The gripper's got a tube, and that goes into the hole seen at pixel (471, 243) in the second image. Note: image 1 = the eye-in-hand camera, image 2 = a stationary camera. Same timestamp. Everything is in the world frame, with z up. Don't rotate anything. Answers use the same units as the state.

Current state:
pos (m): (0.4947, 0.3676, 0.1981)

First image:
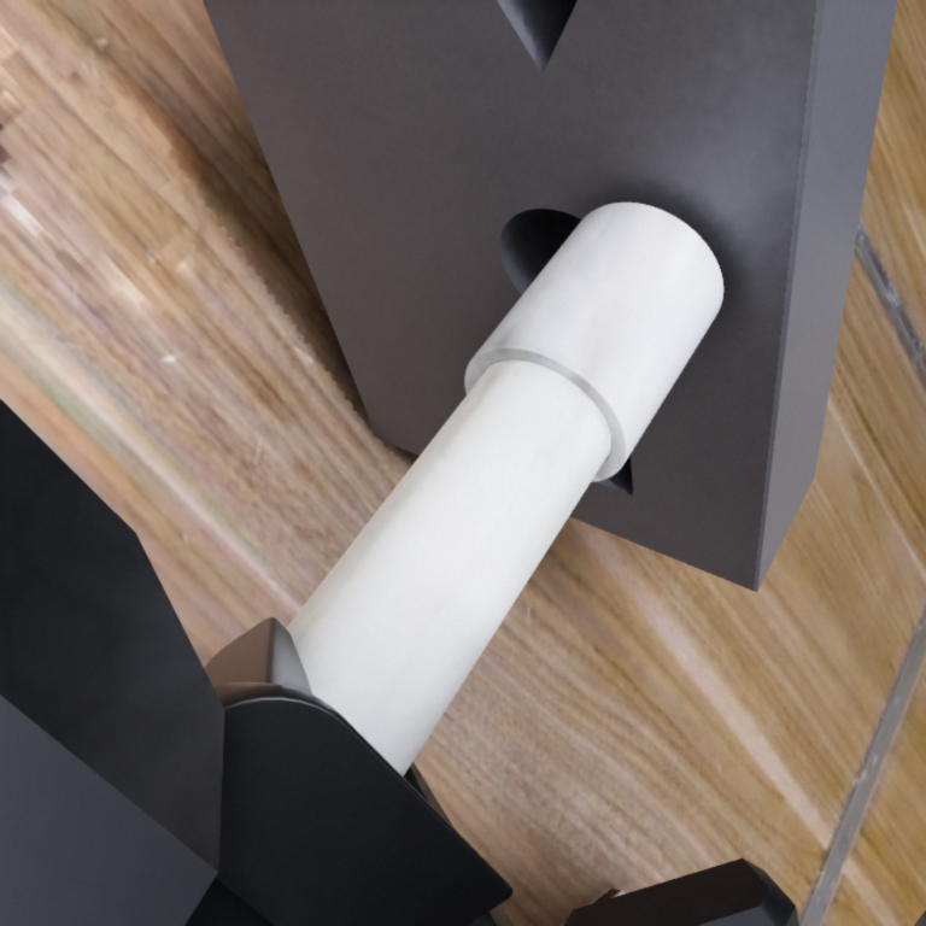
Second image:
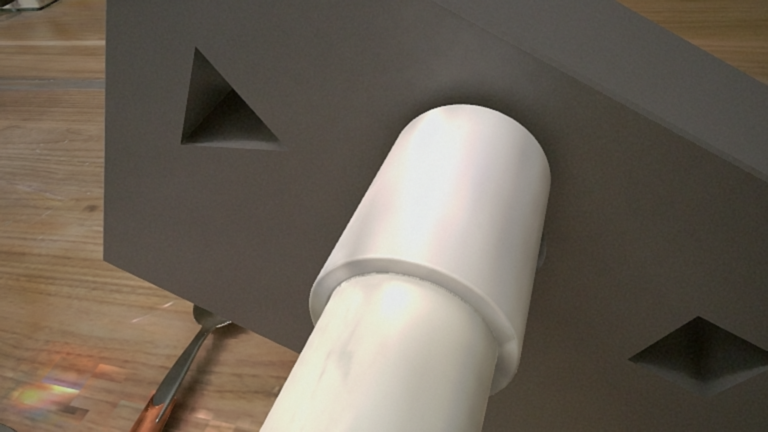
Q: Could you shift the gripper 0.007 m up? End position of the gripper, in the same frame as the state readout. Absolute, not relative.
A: (0.4947, 0.3676, 0.2051)
